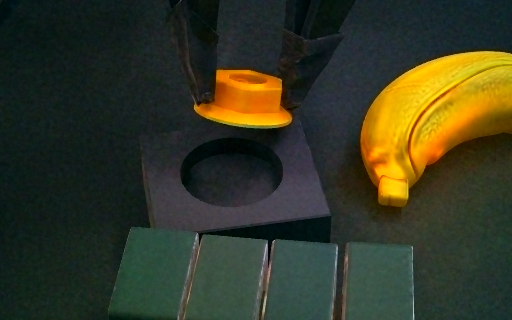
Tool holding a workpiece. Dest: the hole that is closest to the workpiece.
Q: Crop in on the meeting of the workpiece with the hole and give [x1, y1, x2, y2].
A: [120, 0, 350, 230]
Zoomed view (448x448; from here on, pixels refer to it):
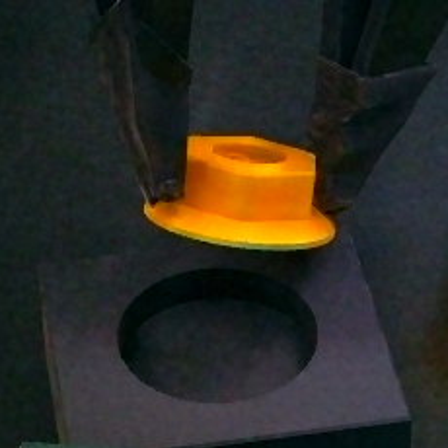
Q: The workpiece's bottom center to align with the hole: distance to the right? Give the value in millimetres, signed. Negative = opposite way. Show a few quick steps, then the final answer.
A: Bottom at [239, 220], hole at [217, 333]
Gap along the axis ≈ 15.0 mm
Pushed straight in, it lands at [240, 284]
Its miss has a component of 24.4 px to the right
Scale that way ≈ 5.51 px/mm
Offset = 24.4 / 5.51 = 4.4 mm
=> -4.4
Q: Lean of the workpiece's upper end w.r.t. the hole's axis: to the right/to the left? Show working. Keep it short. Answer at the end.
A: Bottom at [239, 220]
10 mm back along its center line: [246, 167]
If it were straight, that would be at [239, 177]
The difference has a component of 8.3 px to the right
At about 5.65 px/mm, that's 8.3 / 5.65 = 1.5 mm
Its upper end leans asin(1.5 / 10) = 9° that way, so its bottom points to the left
=> right
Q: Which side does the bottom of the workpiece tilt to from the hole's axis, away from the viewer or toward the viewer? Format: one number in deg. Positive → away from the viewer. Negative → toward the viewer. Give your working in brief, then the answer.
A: If it were straight, the workpiece would be seen about 50° from end-on
It's seen about 75° from end-on
Its upper end leans 75 - 50 = 25° away from the viewer, so its bottom points toward the viewer
=> -25
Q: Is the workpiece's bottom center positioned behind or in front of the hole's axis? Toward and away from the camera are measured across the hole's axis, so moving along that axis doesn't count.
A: behind
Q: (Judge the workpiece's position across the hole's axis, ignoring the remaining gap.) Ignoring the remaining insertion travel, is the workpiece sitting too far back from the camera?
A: Yes.
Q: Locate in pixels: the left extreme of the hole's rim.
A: [117, 335]
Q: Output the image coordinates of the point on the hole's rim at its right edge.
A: [317, 331]
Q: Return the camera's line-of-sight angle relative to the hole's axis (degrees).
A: 48
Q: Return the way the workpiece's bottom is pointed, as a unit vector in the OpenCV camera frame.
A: [-0.13, 0.94, 0.30]
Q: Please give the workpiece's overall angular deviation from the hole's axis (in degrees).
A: 25
